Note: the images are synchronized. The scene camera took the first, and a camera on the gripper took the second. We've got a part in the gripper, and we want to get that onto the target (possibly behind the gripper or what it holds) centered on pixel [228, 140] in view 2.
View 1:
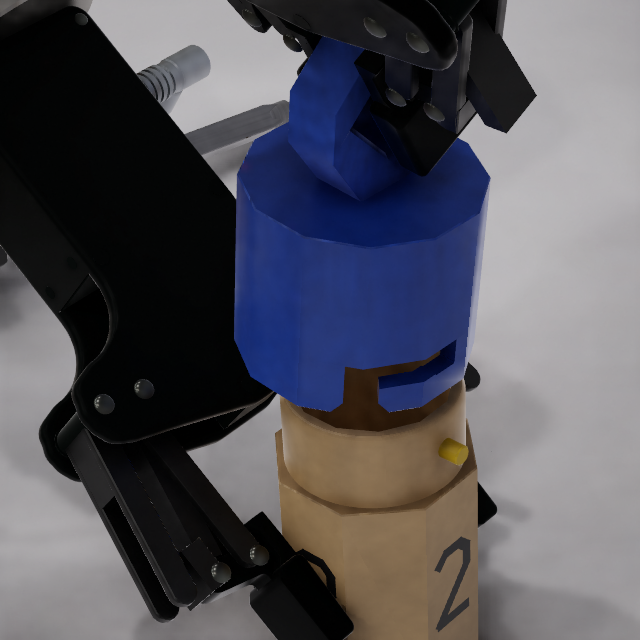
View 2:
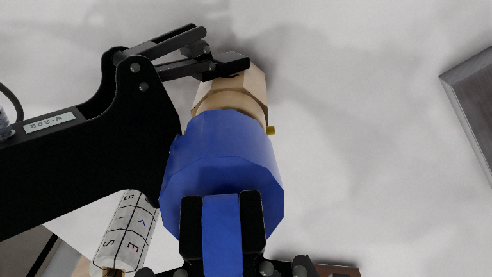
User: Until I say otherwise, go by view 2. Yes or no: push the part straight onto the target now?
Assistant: No. Swing the part's rear end 4° to the left and 3° further from the camera, pivoting on its leading end. Shift the part 2.6 mm to the right and 2.3 mm nearer to the camera. Then slide it straight on.
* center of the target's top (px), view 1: (372, 381)
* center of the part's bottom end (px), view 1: (354, 341)
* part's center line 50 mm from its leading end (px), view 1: (366, 135)
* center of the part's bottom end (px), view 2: (221, 154)
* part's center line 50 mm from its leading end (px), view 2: (223, 225)
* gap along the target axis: 10.1 mm
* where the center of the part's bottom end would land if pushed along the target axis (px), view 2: (223, 143)
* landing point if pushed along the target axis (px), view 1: (356, 380)
